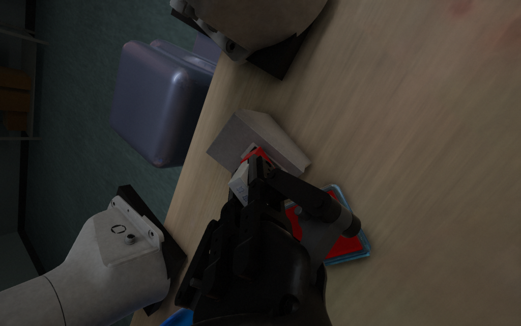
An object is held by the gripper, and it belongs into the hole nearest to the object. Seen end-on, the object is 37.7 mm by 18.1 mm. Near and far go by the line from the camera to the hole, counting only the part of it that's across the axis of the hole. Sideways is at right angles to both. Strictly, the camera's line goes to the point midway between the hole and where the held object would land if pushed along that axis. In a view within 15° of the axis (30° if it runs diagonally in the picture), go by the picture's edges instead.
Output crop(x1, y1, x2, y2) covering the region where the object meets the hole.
crop(220, 130, 330, 240)
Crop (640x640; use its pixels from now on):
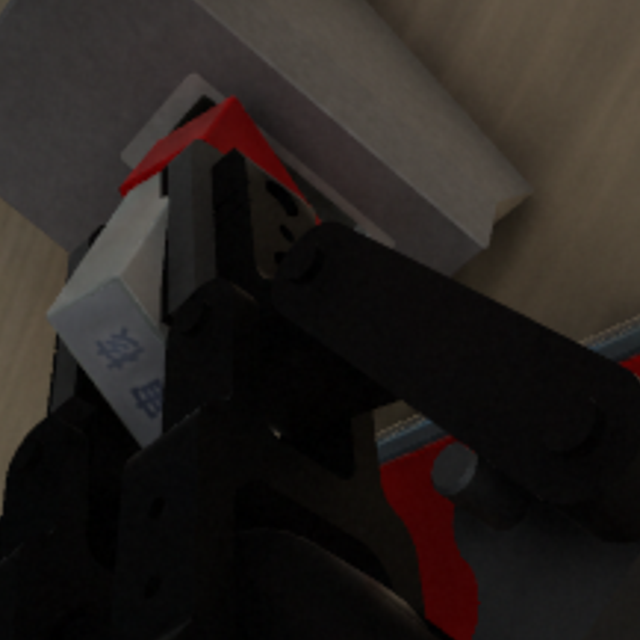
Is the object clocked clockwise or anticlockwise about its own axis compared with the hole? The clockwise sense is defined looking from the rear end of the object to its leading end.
clockwise
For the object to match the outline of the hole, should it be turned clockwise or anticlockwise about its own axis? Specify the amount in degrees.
16 degrees anticlockwise
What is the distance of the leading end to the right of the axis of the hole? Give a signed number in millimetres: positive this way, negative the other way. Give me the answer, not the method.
0.2
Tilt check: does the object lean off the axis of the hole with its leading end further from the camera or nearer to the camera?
further
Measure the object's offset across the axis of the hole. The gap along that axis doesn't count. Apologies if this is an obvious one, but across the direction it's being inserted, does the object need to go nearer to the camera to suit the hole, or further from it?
further
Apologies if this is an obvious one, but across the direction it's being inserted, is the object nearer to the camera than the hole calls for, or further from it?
nearer
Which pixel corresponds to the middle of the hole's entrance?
[255, 199]
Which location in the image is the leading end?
[253, 205]
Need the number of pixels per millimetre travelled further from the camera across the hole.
4.6
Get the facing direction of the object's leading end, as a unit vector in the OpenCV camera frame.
[0.22, -0.37, 0.90]
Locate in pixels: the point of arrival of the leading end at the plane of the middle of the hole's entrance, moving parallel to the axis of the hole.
[260, 191]
